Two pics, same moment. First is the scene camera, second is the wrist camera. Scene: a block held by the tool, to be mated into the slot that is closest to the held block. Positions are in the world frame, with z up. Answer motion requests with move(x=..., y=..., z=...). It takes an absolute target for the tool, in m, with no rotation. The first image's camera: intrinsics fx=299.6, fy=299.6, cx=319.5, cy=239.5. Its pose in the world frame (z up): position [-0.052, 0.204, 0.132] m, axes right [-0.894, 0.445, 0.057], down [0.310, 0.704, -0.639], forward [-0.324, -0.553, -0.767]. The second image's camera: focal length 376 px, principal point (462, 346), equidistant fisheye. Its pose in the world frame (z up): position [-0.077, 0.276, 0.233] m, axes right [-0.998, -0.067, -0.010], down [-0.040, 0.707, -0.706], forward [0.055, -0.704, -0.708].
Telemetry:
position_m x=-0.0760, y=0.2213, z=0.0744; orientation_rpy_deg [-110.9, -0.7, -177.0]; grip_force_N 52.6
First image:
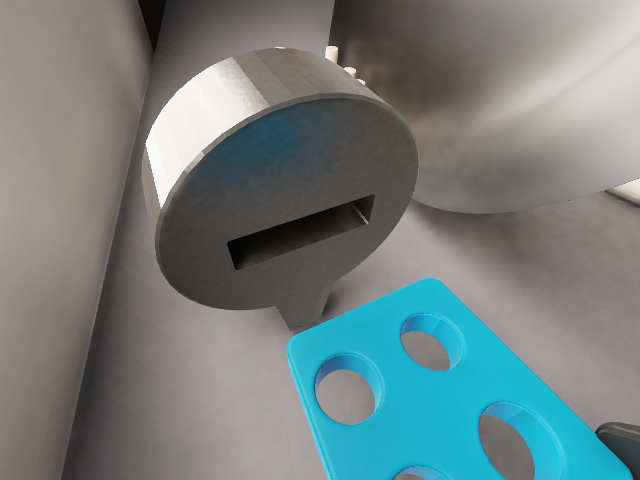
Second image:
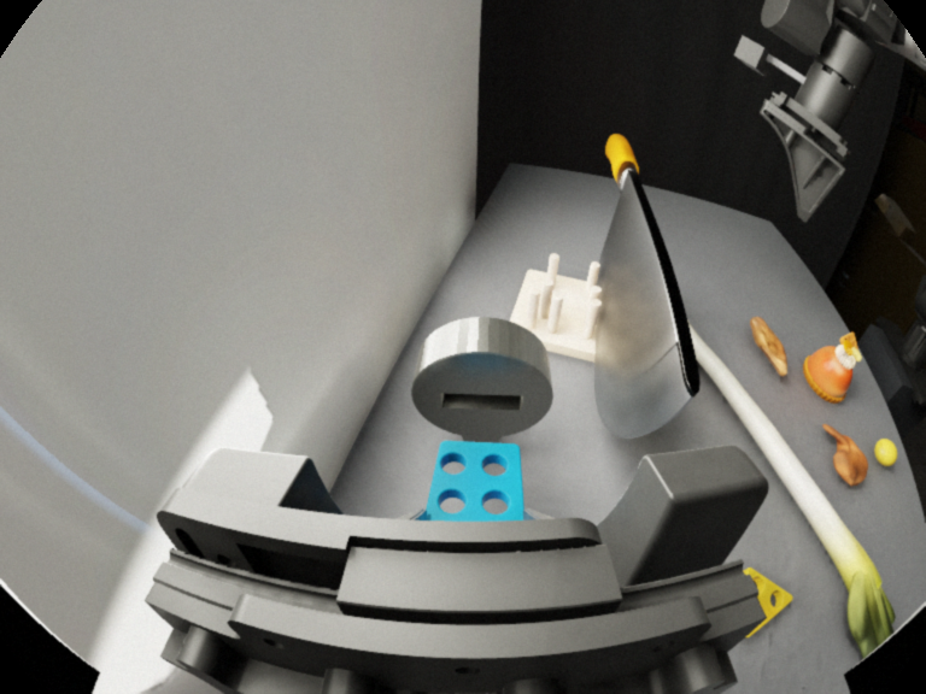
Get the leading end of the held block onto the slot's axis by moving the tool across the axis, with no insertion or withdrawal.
move(x=-0.0763, y=0.2213, z=0.0717)
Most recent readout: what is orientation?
[-110.9, -0.7, -177.0]
